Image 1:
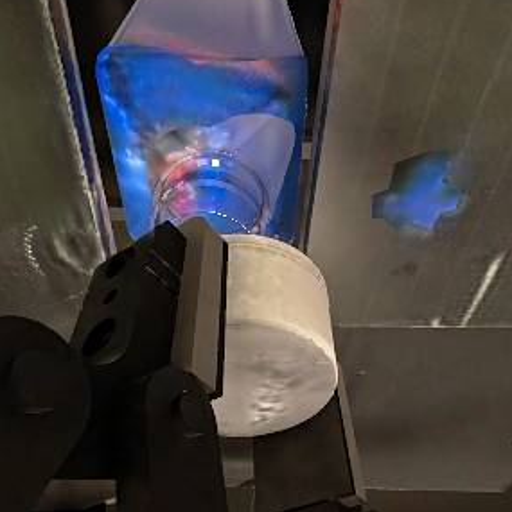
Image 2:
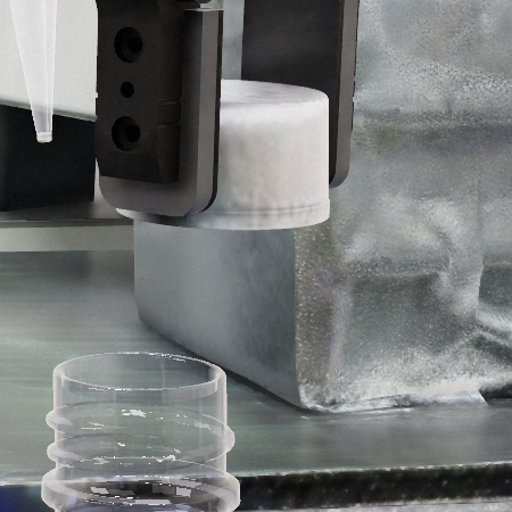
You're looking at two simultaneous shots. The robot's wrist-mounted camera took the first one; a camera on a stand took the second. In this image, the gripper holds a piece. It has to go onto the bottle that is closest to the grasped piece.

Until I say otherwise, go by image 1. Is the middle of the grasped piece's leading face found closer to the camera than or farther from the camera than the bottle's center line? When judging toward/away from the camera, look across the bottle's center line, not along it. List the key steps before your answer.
Image 1: leading end at (238, 305), bottle at (206, 258)
Image 2: leading end at (222, 212), bottle at (140, 369)
Let g be the gap along the axis, d the offset away from image 1's camera, and s the offset to the right in image 1
s ≈ 8.5 mm
In image 1 it looks 10.2 mm out along the axis: 0.63 g + 0.78 d - 0.04 s = 10.2
In image 2 it looks 30.4 mm out along the axis: 0.98 g - 0.06 d - 0.2 s = 30.4
Solving: g = 32.0 mm, d = -12.3 mm
Final answer: Closer

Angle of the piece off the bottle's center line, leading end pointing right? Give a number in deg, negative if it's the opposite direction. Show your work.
Leading end at (238, 305)
20 mm back along its center line: (239, 375)
If it were straight, that would be at (239, 375)
The difference has a component of 0.2 px right
At about 4.98 px/mm, that's 0.2 / 4.98 = 0.0 mm
Its back end leans asin(0.0 / 20) = 0° that way
Final answer: 0

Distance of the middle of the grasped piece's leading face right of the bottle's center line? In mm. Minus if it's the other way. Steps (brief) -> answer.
Leading end at (238, 305), bottle at (206, 258)
Gap along the axis ≈ 32.2 mm
Pushed straight on, it lands at (237, 224)
Its miss has a component of 29.6 px right
Scale that way ≈ 3.49 px/mm
Offset = 29.6 / 3.49 = 8.5 mm
Final answer: 8.5
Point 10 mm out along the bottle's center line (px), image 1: (205, 280)
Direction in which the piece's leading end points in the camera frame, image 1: [-0.03, -0.73, 0.68]
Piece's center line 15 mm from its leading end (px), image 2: (225, 134)
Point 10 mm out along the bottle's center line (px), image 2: (142, 319)
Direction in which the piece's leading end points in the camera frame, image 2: [-0.03, 0.98, 0.18]
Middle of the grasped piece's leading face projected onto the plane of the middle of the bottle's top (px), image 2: (215, 377)
